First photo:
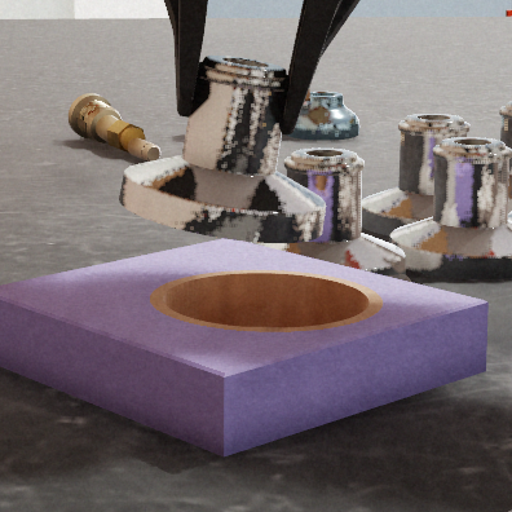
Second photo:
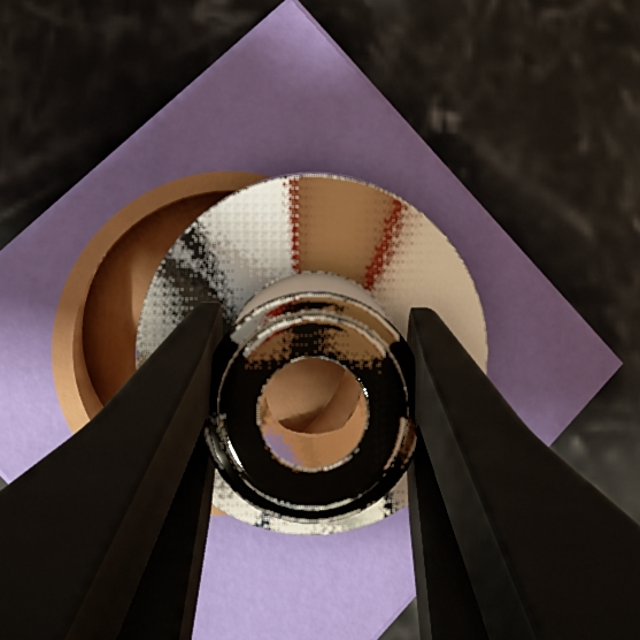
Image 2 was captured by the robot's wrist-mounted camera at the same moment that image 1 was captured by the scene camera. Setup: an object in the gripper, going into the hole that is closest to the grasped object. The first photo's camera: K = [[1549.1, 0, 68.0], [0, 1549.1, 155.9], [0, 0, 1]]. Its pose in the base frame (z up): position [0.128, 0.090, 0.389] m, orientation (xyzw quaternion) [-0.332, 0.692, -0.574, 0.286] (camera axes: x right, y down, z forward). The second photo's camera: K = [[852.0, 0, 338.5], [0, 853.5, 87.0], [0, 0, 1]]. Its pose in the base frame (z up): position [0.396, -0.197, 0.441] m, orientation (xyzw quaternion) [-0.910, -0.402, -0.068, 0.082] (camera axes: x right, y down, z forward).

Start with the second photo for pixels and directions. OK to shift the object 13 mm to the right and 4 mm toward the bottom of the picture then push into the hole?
Not yet. That move goes the wrong way. Tilt the object's tail end 9.3° to the right, pivoting on its leading end. Move the object 13 mm to the left and 4 mm toward the bottom of the picture. Then guide it straight in.
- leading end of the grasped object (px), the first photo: (220, 215)
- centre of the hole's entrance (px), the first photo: (265, 298)
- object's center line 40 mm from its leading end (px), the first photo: (244, 73)
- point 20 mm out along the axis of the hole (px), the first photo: (265, 229)
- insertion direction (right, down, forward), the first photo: [0.02, 0.98, 0.18]
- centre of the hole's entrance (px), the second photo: (226, 339)
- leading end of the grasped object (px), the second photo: (312, 341)
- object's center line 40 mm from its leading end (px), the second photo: (311, 406)
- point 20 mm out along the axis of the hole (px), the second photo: (234, 362)
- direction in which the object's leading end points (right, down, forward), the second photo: [-0.03, 0.10, 0.99]
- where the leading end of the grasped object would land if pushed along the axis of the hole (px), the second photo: (292, 316)
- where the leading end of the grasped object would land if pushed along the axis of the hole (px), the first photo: (219, 302)
